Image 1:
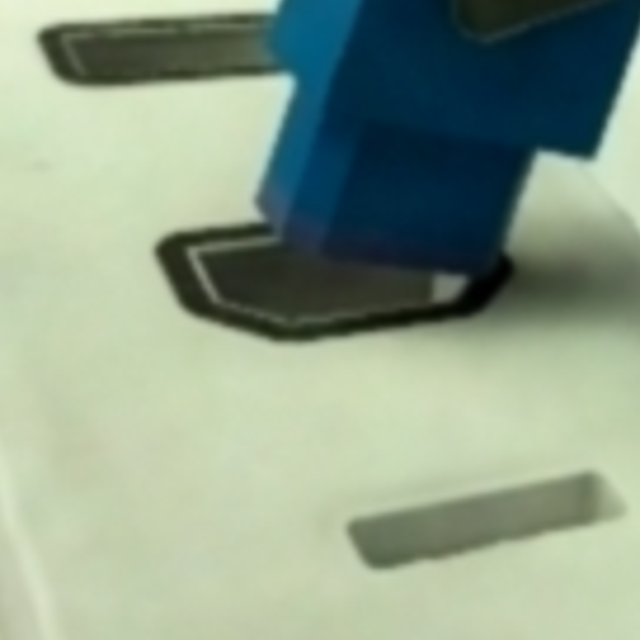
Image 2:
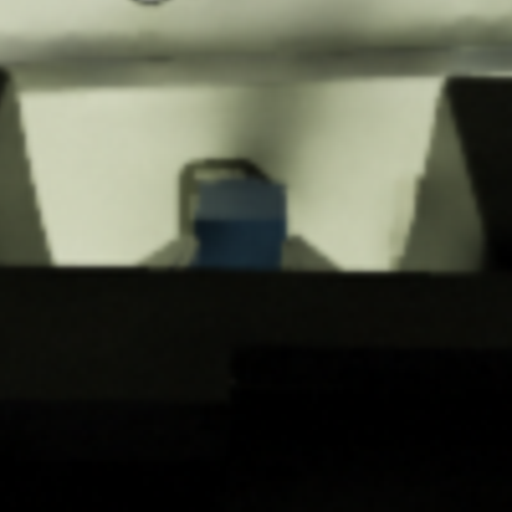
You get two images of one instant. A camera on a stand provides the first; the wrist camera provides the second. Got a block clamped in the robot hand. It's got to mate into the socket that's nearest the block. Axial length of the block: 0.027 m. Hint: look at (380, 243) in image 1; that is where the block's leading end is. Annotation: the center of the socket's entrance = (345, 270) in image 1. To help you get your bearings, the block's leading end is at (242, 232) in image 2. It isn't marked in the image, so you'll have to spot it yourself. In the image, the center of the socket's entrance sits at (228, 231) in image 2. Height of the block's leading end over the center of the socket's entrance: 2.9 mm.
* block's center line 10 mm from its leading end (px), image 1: (429, 108)
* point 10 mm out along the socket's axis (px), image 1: (362, 140)
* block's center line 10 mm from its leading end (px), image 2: (241, 256)
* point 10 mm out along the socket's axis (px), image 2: (232, 271)
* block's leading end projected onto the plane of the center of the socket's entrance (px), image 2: (241, 221)
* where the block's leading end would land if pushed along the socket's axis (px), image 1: (375, 281)
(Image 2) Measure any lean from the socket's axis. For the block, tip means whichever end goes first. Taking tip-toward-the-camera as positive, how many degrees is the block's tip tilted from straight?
-15 degrees
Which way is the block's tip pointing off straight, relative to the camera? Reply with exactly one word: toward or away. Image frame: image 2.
away
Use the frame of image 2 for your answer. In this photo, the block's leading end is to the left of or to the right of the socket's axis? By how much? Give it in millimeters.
right, 2 mm
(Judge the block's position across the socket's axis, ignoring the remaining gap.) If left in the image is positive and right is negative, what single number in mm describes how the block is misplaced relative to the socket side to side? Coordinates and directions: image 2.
-2 mm
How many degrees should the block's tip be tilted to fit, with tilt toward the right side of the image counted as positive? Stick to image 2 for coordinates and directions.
-3°
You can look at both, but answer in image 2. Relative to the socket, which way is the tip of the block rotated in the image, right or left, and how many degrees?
Right, 3 degrees
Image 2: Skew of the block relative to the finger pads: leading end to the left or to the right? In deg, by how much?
0 degrees
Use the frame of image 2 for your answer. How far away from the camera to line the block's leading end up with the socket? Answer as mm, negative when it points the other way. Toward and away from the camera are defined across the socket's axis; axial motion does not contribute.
+1
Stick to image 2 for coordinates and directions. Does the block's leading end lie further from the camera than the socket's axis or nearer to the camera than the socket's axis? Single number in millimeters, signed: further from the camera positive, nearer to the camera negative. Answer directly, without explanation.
-1
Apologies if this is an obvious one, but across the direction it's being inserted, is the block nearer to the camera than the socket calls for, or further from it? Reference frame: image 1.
nearer
